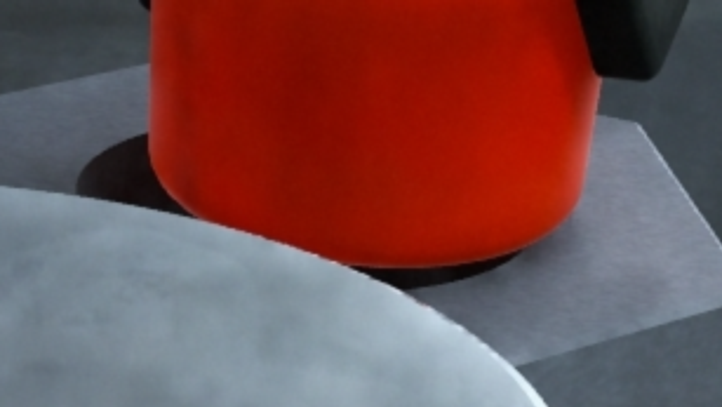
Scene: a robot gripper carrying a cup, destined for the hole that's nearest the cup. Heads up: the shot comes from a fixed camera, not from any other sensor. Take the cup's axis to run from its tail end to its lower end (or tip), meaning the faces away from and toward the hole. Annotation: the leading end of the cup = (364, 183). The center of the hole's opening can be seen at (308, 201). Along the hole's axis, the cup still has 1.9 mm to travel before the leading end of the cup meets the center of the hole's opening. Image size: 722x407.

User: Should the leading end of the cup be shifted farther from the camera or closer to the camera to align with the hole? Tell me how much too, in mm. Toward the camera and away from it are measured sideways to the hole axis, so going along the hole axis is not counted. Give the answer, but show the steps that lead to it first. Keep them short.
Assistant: Lower end at (364, 183), hole at (308, 201)
Gap along the axis ≈ 1.9 mm
Pushed straight in, it lands at (363, 198)
Its miss has a component of 6.9 px farther from the camera
Scale that way ≈ 3.15 px/mm
Offset = 6.9 / 3.15 = 2.2 mm
Answer: 2.2 mm closer

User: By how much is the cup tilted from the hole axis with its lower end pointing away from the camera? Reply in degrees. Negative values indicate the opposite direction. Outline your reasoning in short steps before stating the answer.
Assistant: Lower end at (364, 183)
20 mm back along its center line: (379, 24)
If it were straight, that would be at (377, 21)
The difference has a component of 2.8 px closer to the camera
At about 2.86 px/mm, that's 2.8 / 2.86 = 1.0 mm
Its tail end leans asin(1.0 / 20) = 3° that way, so its lower end points farther from the camera
Answer: 3

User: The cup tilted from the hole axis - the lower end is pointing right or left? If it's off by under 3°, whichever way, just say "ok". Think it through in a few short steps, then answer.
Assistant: Lower end at (364, 183)
20 mm back along its center line: (379, 24)
If it were straight, that would be at (377, 21)
The difference has a component of 1.7 px right
At about 8.74 px/mm, that's 1.7 / 8.74 = 0.2 mm
Its tail end leans asin(0.2 / 20) = 1° that way, so its lower end points left
Answer: ok
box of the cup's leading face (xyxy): [152, 99, 573, 275]
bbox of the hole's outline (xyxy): [76, 118, 538, 292]
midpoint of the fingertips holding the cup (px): (428, 0)
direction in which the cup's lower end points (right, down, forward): [-0.09, 0.88, 0.46]
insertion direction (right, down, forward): [-0.08, 0.91, 0.42]
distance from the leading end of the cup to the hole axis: 6.8 mm
